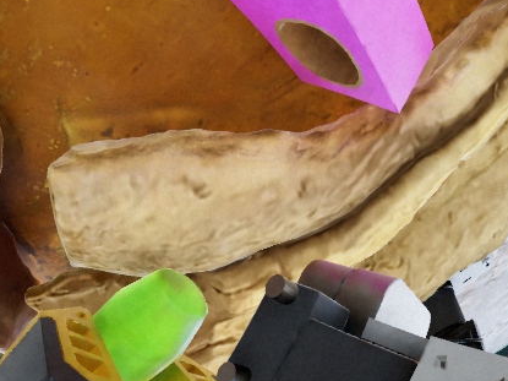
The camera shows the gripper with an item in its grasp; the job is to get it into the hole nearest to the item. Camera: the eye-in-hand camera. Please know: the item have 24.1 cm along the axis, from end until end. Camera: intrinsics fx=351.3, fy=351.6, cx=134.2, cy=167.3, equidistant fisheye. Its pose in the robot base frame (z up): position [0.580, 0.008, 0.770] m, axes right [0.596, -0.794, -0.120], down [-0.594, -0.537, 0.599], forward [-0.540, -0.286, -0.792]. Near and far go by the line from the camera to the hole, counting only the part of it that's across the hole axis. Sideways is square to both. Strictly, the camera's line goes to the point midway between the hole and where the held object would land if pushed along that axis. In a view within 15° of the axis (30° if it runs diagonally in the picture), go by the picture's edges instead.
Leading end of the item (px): x=185, y=290
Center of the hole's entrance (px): x=318, y=54
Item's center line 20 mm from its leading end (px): x=151, y=321
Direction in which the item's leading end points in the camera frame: [0.60, -0.75, -0.28]
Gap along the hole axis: 104.2 mm
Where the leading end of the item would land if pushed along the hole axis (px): x=357, y=60
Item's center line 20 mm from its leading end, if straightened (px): x=152, y=326

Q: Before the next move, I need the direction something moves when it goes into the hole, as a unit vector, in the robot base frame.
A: [0.91, 0.00, -0.42]

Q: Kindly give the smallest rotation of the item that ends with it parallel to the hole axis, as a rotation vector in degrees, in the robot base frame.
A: [0, 8, -1]

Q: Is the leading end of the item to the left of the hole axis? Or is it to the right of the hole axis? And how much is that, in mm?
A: 14.0 mm right

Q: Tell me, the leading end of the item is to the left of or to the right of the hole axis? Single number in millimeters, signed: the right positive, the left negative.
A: 14.0

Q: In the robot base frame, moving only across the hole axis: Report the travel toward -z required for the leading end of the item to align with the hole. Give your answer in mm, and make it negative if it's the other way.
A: 19.7

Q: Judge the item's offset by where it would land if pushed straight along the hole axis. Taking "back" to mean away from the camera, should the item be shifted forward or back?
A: back

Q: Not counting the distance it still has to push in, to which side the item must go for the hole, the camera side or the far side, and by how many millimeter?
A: To the far side, 16.8 mm.

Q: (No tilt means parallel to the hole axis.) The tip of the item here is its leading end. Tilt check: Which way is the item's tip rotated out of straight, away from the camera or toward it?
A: The tip is rotated 7° toward the camera.
